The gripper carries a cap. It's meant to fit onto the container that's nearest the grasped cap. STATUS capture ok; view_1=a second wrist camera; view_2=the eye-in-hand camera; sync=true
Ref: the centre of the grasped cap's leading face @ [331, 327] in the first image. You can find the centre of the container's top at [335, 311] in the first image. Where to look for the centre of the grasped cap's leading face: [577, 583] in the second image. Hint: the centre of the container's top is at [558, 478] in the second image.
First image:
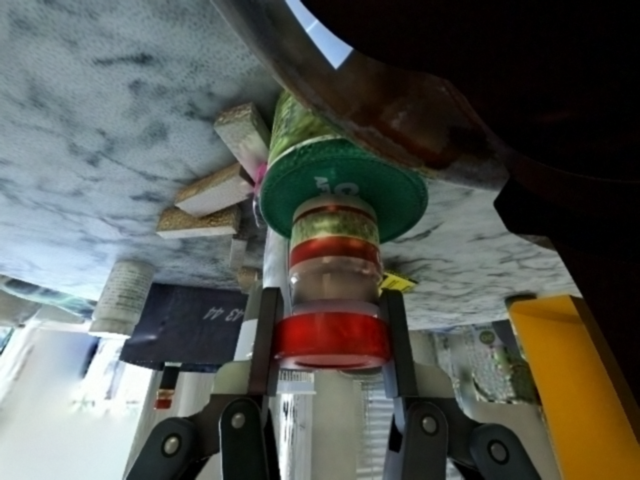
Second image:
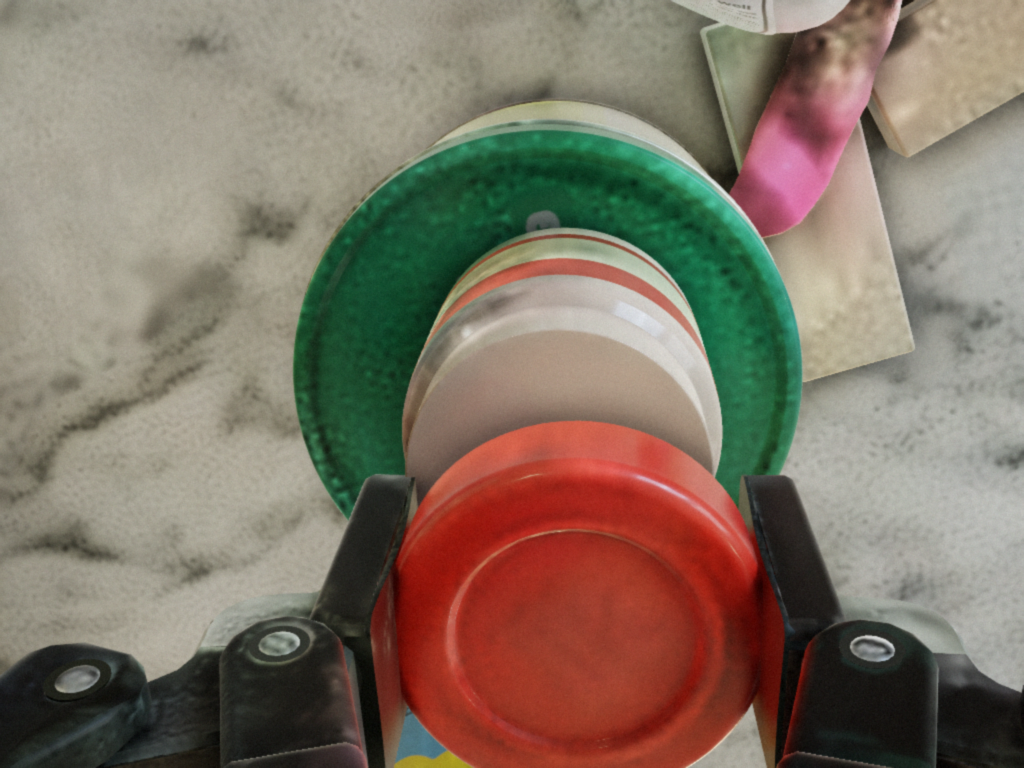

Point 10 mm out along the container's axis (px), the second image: [556, 510]
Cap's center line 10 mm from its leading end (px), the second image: [575, 627]
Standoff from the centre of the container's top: 9.0 mm
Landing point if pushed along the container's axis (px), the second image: [577, 551]
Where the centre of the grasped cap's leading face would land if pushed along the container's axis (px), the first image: [331, 305]

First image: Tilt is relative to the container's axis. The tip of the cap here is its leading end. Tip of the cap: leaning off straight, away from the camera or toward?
Away

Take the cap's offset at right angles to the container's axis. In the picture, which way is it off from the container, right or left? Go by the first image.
left

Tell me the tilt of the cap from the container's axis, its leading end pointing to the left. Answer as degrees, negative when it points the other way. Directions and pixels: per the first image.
1

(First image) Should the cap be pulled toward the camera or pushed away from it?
pushed

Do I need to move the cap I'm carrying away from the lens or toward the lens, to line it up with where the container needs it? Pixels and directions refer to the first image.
I need to move it away from the lens.
